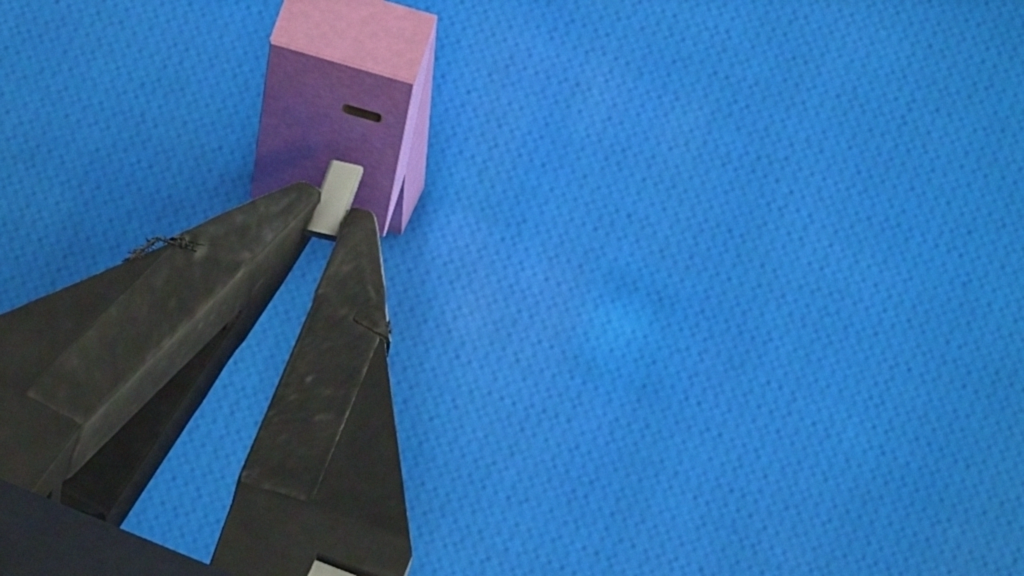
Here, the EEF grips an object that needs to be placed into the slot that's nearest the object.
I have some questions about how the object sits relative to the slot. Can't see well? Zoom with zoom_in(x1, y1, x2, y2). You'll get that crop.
zoom_in(220, 60, 430, 270)
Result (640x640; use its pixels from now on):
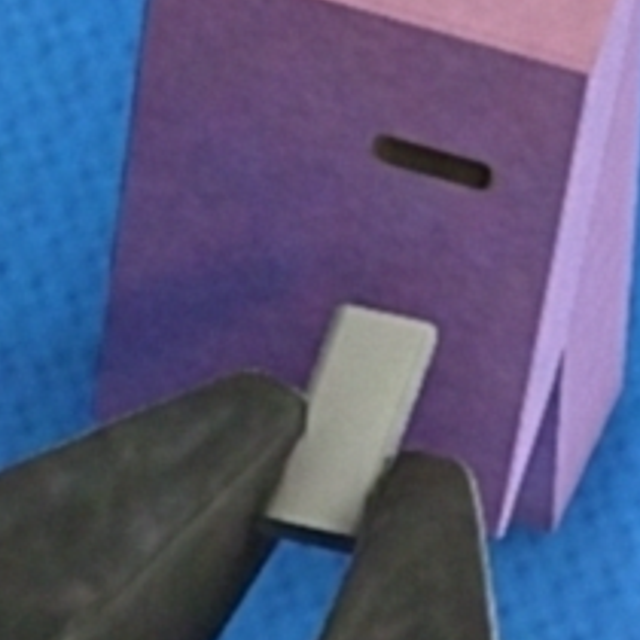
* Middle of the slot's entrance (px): (434, 163)
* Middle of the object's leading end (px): (386, 324)
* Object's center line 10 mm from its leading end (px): (326, 485)
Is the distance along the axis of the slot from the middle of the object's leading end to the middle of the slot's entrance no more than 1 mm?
No
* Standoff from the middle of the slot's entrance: 7.7 mm
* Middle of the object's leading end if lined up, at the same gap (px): (391, 288)
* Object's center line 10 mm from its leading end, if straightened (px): (330, 488)
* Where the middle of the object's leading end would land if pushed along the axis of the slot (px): (428, 199)
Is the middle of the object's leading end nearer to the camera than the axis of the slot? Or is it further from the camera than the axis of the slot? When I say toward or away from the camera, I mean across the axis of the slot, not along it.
Further
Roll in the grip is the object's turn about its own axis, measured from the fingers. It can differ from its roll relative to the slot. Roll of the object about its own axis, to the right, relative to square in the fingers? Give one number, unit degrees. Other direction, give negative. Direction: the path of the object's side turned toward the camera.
-7
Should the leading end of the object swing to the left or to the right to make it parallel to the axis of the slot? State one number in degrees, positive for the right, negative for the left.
-1
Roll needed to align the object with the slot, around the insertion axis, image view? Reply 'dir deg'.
cw 7
